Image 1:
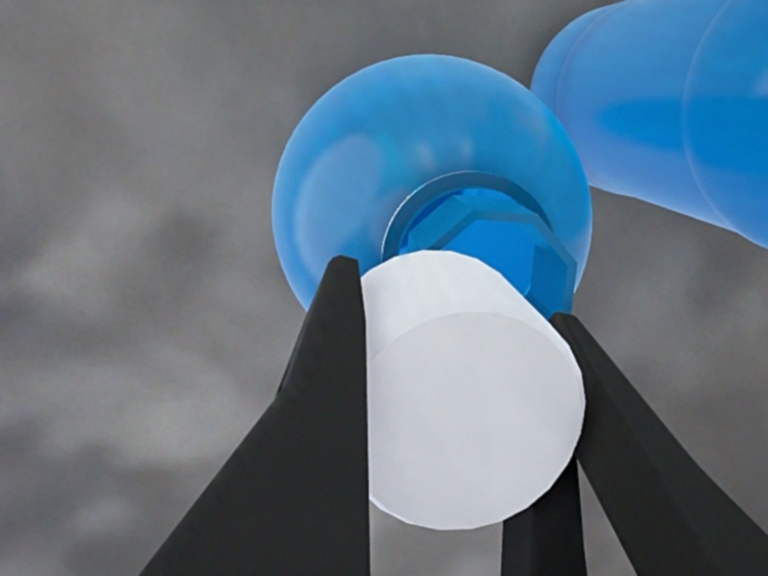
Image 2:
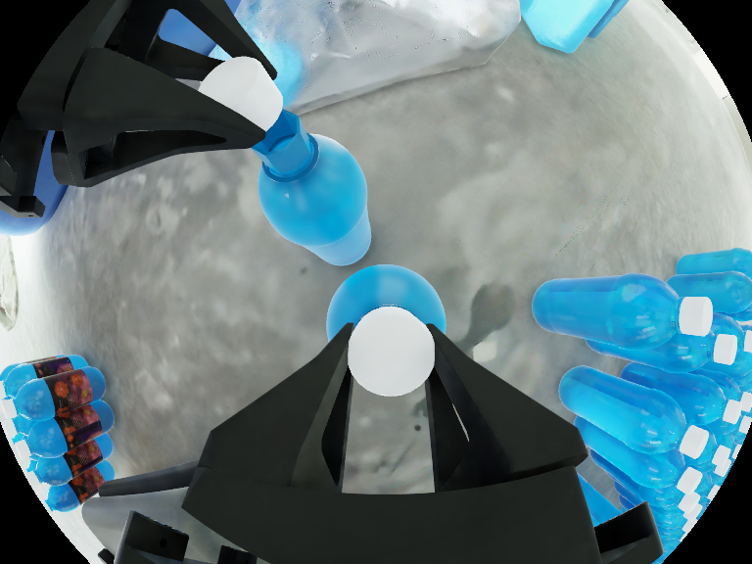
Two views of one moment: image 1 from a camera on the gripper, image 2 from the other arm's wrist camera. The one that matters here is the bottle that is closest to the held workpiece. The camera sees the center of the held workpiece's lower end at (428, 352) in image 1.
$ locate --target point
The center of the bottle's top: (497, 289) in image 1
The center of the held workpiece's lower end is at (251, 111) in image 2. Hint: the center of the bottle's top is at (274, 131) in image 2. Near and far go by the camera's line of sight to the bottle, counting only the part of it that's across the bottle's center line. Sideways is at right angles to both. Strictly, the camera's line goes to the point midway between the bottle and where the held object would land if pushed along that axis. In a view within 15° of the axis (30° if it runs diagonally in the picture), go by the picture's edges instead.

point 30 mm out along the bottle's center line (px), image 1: (548, 344)
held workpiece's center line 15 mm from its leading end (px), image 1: (450, 394)
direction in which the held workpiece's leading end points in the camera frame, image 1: [-0.14, -0.28, 0.95]
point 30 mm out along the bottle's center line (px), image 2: (248, 90)
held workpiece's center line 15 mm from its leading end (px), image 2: (236, 95)
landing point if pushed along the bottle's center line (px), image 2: (256, 119)
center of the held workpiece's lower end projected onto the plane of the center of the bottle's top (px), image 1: (423, 340)
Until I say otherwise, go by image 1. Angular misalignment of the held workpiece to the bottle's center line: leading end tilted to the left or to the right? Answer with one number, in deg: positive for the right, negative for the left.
-3.8
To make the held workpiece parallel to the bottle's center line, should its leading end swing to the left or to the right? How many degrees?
3.8° right
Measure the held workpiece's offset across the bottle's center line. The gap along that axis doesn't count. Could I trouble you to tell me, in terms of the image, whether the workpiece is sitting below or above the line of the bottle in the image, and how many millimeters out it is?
Below, 7.8 mm
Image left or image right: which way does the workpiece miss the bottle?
Image left
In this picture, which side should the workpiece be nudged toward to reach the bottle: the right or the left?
It should be nudged toward the right.
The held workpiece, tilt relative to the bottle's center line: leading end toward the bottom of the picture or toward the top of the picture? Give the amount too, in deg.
4.2° up
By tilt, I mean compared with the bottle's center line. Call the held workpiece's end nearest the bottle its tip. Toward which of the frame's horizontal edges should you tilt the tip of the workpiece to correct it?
Toward the bottom edge
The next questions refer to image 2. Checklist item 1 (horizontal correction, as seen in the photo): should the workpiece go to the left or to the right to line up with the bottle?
Right
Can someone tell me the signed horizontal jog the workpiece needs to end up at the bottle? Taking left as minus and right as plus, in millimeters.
+3.7 mm
